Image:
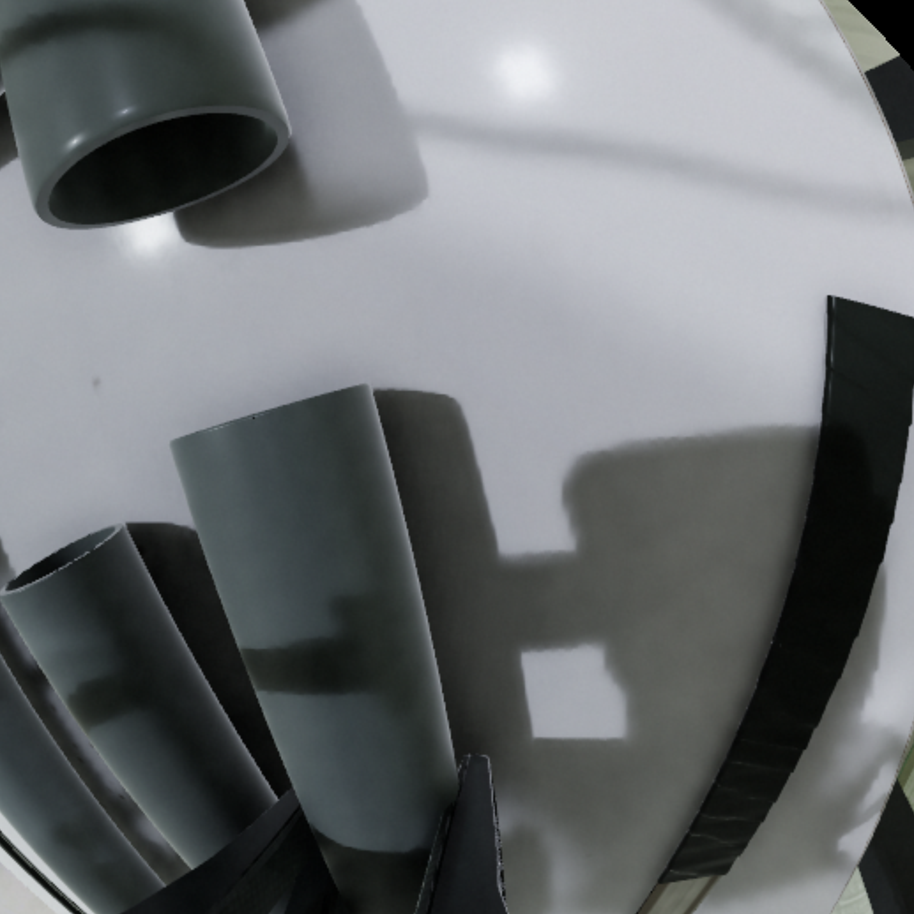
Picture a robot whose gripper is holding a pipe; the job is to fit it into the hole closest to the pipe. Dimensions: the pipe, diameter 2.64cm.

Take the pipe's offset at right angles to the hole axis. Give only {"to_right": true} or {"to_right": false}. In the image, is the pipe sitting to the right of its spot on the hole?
{"to_right": true}
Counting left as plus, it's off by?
-3.3 mm
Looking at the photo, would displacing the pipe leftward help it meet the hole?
Yes
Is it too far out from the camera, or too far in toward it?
Too far out from the camera, 2.7 mm.
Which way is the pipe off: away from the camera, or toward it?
away
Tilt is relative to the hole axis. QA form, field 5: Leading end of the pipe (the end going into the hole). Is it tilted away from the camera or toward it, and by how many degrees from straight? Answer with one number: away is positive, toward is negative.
5°
